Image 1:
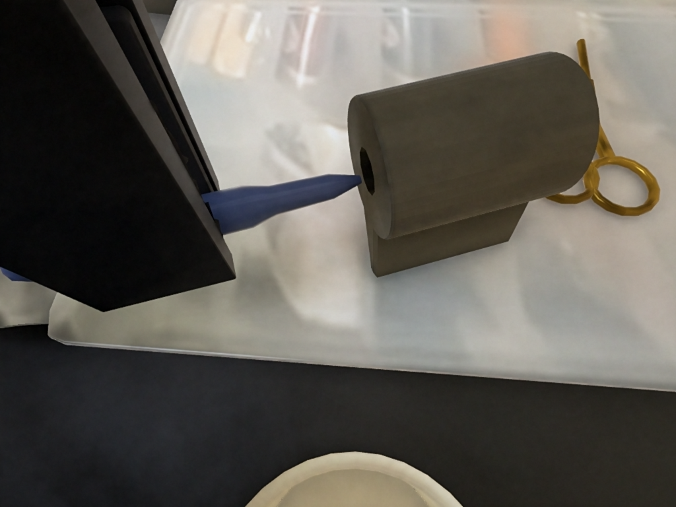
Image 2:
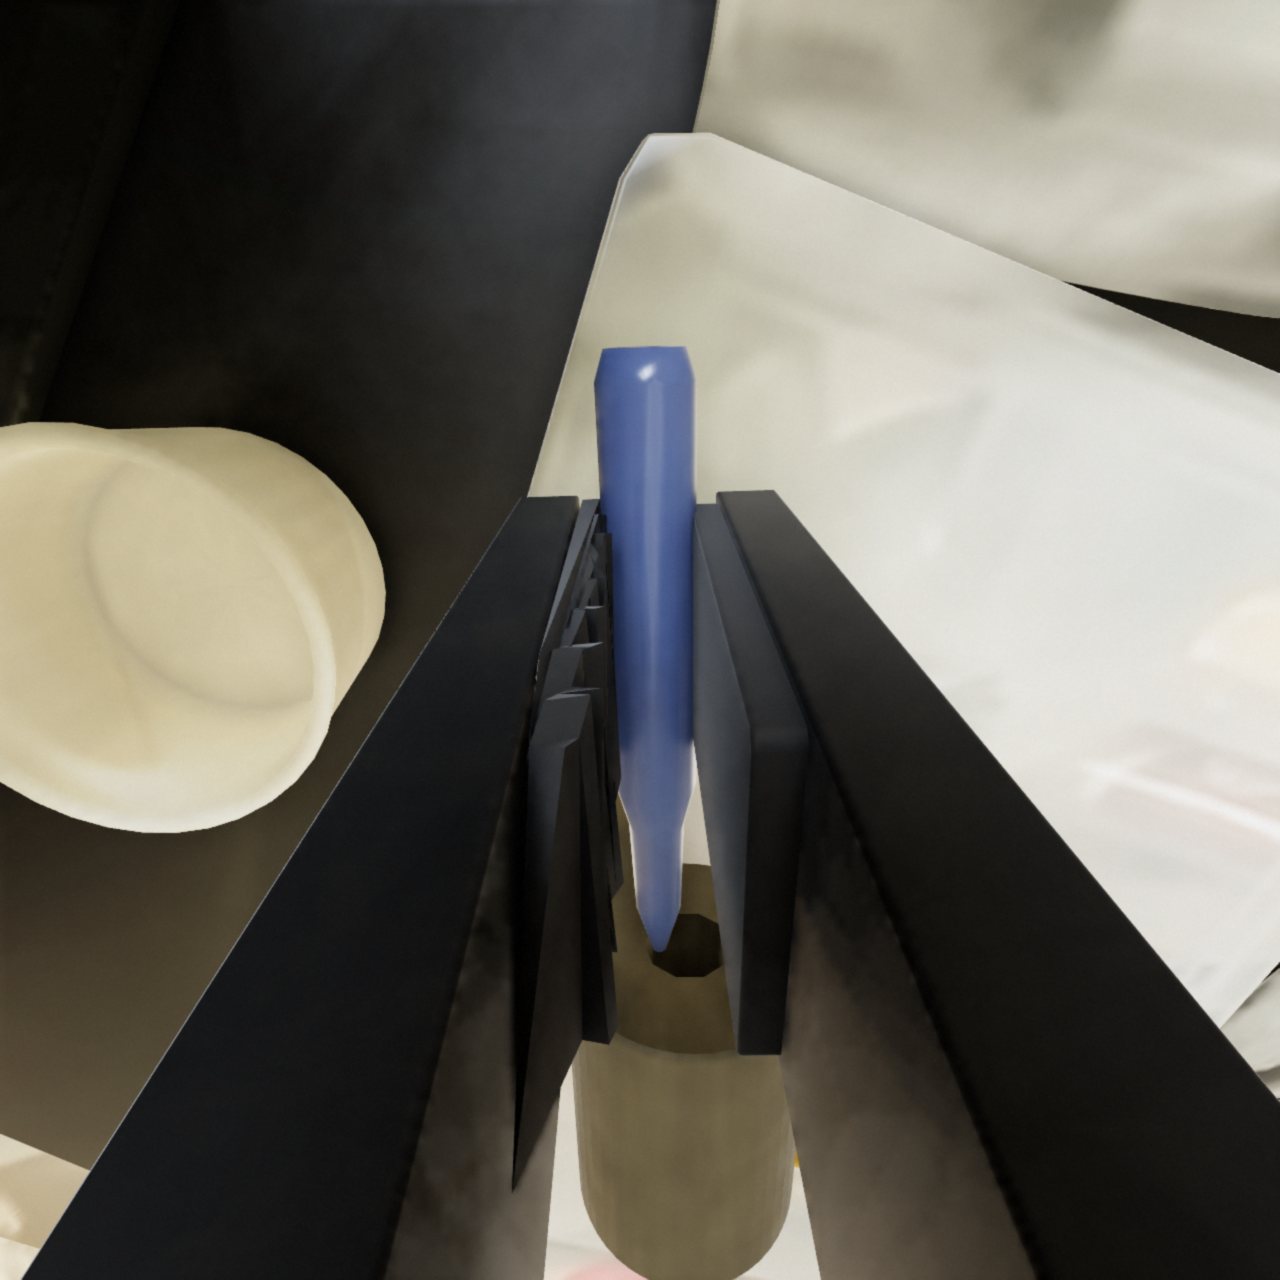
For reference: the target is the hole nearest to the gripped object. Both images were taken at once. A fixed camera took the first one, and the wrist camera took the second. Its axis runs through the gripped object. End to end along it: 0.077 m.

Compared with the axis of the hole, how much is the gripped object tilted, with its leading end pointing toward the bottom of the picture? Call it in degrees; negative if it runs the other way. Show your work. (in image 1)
Leading end at [360, 179]
30 mm back along its center line: [235, 209]
If it were straight, that would be at [236, 210]
The difference has a component of 0.9 px toward the top of the picture
At about 4.43 px/mm, that's 0.9 / 4.43 = 0.2 mm
Its back end leans asin(0.2 / 30) = 0° that way
Answer: 0

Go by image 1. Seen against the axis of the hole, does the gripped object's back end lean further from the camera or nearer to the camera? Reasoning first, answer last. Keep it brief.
If it were straight, the gripped object would be seen about 79° from end-on
It's seen about 77° from end-on
Its back end leans 79 - 77 = 2° nearer to the camera, so its leading end points further from the camera
Answer: nearer

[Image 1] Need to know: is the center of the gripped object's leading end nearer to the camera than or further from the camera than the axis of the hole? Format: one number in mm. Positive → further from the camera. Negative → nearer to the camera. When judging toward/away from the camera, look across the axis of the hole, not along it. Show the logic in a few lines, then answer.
Image 1: leading end at [360, 179], hole at [366, 171]
Image 2: leading end at [659, 946], hole at [687, 943]
Let g be the gap along the axis, d the offset away from image 1's camera, and s the offset downward in image 1
s ≈ 1.4 mm
In image 1 it looks 1.9 mm out along the axis: 0.98 g + 0.22 d = 1.9
In image 2 it looks -3.9 mm across the axis (right is positive): 0.5 d - 0.87 s = -3.9
Solving: g = 3.1 mm, d = -5.4 mm
Answer: -5.4
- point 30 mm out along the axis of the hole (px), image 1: [250, 200]
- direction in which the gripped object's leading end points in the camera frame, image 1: [0.96, -0.26, 0.12]
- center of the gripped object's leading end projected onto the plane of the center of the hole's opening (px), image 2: [659, 963]
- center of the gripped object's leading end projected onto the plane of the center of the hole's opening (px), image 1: [373, 176]

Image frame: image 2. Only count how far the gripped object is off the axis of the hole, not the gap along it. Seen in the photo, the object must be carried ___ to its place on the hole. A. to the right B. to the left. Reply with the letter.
A
